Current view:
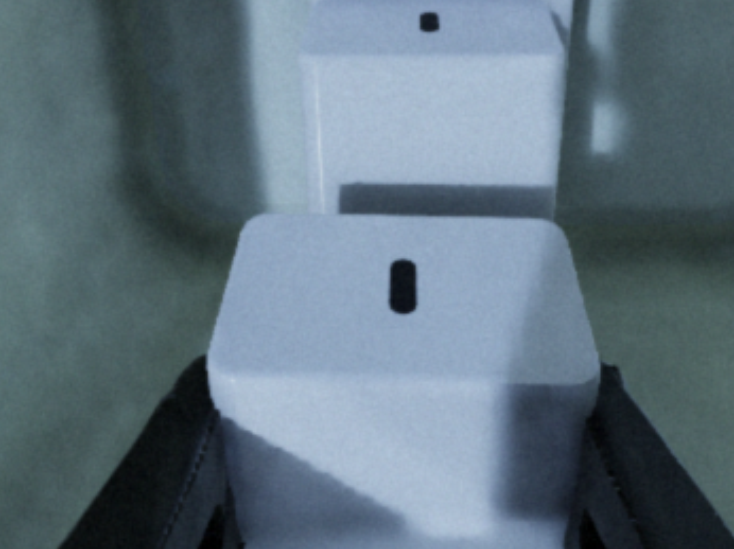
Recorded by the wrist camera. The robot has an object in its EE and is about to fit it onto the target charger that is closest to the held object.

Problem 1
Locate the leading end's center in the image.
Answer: [400, 338]
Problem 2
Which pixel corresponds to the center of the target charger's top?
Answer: [430, 180]
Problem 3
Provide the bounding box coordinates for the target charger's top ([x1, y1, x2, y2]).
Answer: [300, 54, 562, 292]
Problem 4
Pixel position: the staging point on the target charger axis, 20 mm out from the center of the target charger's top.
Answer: [432, 261]
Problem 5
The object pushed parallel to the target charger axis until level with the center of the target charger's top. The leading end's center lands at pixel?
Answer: [403, 232]
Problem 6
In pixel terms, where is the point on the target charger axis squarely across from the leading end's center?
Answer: [432, 279]
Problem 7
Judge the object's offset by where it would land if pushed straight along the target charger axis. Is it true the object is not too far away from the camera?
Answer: No
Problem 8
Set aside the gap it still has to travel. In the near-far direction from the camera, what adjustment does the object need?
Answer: Move it nearer the camera.
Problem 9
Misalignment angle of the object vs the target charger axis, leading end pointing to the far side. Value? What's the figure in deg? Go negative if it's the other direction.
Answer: -3
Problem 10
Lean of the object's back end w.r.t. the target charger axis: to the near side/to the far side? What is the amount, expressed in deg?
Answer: 3° to the far side
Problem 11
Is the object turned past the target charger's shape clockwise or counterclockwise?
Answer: clockwise
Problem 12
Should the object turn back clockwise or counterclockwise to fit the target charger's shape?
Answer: counterclockwise
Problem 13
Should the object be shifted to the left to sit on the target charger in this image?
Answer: No
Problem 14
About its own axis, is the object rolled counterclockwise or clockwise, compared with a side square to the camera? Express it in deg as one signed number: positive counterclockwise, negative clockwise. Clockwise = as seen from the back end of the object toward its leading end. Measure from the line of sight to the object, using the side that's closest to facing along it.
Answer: -1
